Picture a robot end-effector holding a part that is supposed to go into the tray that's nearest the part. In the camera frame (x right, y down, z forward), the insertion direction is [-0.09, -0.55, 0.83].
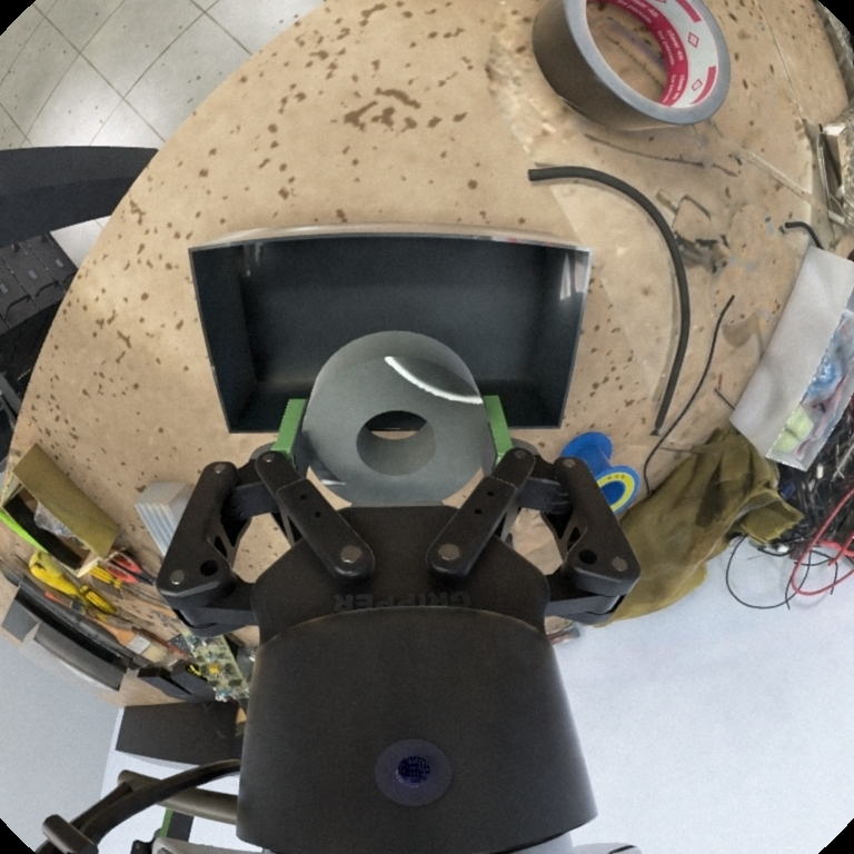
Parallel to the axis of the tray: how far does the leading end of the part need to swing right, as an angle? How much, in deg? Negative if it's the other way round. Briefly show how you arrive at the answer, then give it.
Leading end at (394, 410)
20 mm back along its center line: (396, 434)
If it were straight, that would be at (395, 434)
The difference has a component of 0.3 px right
At about 2.3 px/mm, that's 0.3 / 2.3 = 0.1 mm
Its tail end leans asin(0.1 / 20) = 0° that way
Answer: 0

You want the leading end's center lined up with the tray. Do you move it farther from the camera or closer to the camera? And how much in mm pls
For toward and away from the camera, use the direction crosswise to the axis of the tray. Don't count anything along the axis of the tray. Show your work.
Leading end at (394, 410), tray at (393, 341)
Gap along the axis ≈ 5.2 mm
Pushed straight in, it lands at (394, 404)
Its miss has a component of 63.5 px farther from the camera
Scale that way ≈ 1.92 px/mm
Offset = 63.5 / 1.92 = 33.1 mm
Answer: closer, 33.1 mm
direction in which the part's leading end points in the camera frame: [-0.09, -0.55, 0.83]
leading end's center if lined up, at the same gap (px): (393, 345)
